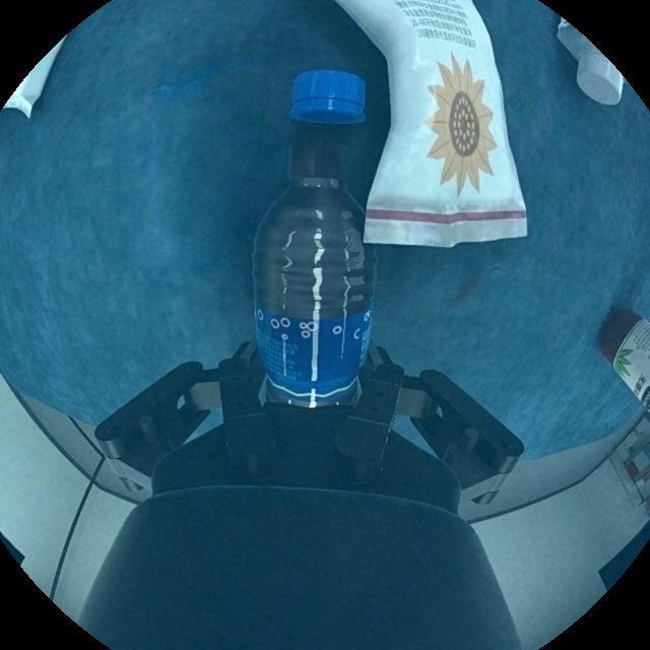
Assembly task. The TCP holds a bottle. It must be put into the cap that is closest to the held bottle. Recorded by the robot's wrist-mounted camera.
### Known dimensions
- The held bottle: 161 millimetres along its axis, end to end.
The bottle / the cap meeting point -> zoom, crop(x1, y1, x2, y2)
crop(220, 100, 480, 360)
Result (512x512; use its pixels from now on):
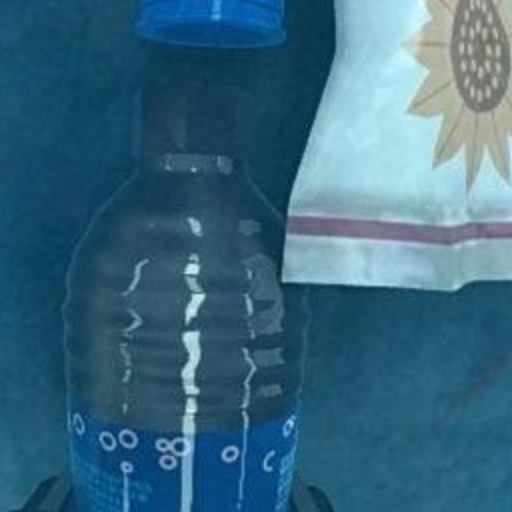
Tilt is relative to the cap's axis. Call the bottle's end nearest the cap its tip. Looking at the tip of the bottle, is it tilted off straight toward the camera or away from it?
Away
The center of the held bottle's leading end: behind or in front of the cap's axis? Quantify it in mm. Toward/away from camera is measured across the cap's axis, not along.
Can't tell exactly from this view: probably between 10 mm in front and 1 mm behind. A closer look or another angle would help.
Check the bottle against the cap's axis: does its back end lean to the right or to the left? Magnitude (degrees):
0.6° right
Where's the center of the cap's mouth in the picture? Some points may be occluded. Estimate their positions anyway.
[210, 34]
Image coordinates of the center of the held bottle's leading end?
[194, 94]
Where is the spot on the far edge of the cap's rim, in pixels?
[209, 44]
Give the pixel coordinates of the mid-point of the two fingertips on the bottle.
[181, 500]
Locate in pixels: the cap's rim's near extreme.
[212, 23]
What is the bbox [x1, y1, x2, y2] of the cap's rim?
[153, 22, 267, 44]
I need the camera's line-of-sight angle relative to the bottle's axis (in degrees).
78.2
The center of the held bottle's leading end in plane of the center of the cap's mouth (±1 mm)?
no
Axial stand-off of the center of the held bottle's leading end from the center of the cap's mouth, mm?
15 mm
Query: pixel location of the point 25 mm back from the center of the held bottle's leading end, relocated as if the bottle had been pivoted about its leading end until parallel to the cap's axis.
[189, 204]
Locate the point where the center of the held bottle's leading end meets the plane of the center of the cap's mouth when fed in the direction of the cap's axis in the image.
[198, 30]
